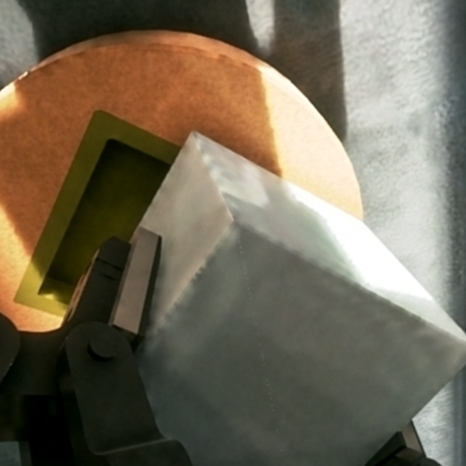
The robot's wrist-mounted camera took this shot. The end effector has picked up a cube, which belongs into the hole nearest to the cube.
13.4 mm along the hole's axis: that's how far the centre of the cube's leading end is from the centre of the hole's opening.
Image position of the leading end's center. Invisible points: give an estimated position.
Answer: (230, 258)
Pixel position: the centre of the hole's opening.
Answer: (162, 257)
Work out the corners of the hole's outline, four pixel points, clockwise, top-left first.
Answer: (109, 135), (292, 219), (202, 349), (36, 294)
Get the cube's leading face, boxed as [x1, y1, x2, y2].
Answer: [99, 128, 362, 360]
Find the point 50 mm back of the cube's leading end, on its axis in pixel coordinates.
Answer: (247, 354)
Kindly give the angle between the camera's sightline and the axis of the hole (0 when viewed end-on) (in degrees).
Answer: 35 degrees
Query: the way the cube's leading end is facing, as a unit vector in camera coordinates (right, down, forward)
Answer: [-0.10, -0.40, 0.91]
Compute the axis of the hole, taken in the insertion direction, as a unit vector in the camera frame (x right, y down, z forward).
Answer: [-0.10, -0.49, 0.87]
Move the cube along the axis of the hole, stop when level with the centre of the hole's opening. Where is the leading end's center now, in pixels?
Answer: (227, 238)
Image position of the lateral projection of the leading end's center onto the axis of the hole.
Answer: (160, 279)
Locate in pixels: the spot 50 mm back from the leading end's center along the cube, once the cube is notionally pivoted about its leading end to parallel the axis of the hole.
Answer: (247, 368)
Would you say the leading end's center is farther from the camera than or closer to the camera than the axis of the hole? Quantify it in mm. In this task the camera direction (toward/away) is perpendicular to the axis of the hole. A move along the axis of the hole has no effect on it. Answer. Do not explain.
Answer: closer, 7.9 mm
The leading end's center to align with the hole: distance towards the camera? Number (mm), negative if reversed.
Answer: -7.9
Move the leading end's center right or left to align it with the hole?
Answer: left
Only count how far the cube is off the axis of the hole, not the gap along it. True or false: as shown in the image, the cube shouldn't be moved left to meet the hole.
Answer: False
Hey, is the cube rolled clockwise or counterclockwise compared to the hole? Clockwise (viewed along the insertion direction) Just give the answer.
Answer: clockwise
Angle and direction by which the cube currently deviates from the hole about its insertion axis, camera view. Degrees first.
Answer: 2° clockwise
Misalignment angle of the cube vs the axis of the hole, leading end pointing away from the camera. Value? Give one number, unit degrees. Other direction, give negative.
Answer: 6
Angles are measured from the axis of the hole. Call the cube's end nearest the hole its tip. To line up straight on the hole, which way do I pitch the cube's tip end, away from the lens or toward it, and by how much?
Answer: Toward the lens, 6°
